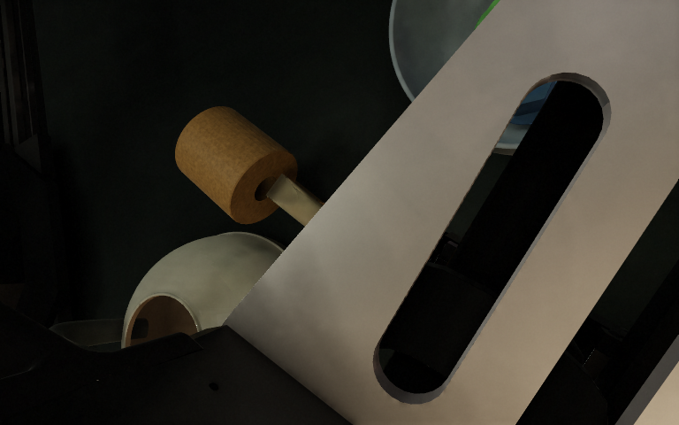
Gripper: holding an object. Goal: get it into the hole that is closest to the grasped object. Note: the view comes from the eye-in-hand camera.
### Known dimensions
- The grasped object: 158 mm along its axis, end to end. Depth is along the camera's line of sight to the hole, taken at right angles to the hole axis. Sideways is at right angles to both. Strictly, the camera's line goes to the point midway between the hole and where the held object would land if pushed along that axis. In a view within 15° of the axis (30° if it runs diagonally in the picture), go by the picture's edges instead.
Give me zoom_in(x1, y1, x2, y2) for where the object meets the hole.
zoom_in(230, 140, 340, 250)
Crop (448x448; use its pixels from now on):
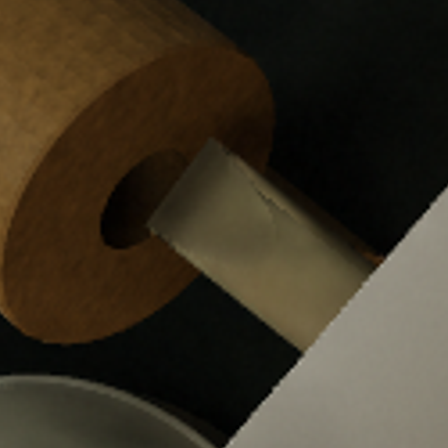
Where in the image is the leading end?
[183, 184]
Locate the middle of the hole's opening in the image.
[145, 199]
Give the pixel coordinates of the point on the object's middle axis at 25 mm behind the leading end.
[303, 280]
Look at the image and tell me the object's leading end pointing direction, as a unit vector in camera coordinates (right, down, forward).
[-0.62, -0.46, 0.63]
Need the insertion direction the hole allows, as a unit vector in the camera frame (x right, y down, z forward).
[-0.71, -0.56, 0.42]
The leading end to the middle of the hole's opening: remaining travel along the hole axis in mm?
1.1 mm
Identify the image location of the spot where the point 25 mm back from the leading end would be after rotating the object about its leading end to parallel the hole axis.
[326, 303]
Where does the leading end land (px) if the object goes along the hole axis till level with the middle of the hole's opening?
[176, 179]
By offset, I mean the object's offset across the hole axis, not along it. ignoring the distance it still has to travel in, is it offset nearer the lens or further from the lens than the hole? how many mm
further from the lens, 2.4 mm
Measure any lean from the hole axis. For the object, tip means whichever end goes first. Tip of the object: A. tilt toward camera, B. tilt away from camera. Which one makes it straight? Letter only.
A
